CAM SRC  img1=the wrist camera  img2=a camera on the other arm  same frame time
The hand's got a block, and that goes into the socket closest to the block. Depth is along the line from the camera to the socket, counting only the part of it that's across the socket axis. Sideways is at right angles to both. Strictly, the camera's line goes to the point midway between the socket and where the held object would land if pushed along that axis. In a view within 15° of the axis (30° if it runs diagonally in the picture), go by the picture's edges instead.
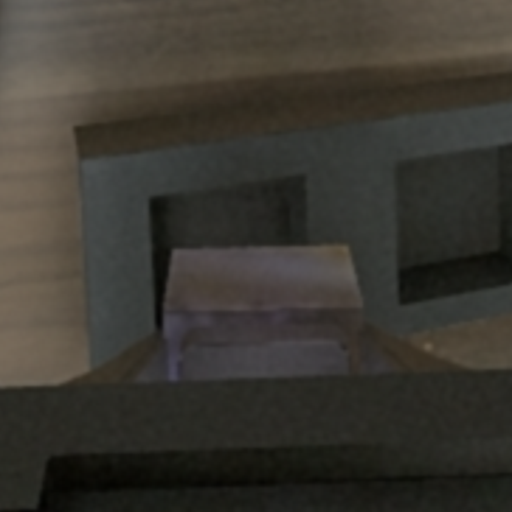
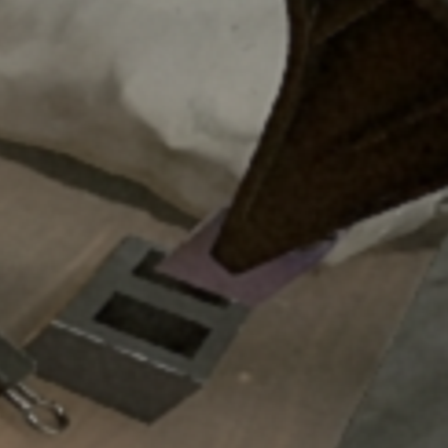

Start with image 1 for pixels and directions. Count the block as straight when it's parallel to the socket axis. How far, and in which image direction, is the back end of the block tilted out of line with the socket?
13.1° to the left
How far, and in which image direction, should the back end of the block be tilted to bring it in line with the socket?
13.1° to the right
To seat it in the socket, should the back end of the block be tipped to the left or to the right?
right
